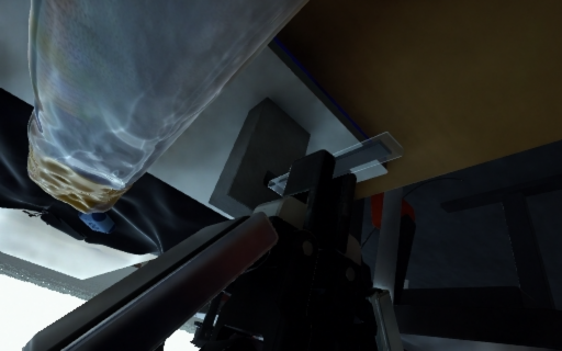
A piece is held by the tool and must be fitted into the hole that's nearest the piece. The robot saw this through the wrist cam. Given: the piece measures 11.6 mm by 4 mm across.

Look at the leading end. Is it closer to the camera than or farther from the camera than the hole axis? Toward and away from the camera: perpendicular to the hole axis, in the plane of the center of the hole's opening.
Closer
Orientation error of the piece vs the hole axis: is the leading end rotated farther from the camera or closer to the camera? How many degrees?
1° farther
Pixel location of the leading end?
(275, 189)
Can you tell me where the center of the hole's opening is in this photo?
(276, 184)
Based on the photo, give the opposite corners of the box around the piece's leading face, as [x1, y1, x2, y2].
[266, 180, 284, 197]
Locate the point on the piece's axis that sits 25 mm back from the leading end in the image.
(309, 176)
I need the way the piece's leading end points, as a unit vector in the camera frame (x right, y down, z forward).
[-0.65, 0.27, 0.71]
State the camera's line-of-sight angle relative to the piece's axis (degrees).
43
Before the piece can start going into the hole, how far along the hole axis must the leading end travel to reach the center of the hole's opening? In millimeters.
0.8 mm
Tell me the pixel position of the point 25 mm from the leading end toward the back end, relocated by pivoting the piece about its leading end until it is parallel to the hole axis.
(309, 176)
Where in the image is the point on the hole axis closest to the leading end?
(277, 184)
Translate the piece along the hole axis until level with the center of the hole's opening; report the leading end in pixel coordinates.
(274, 189)
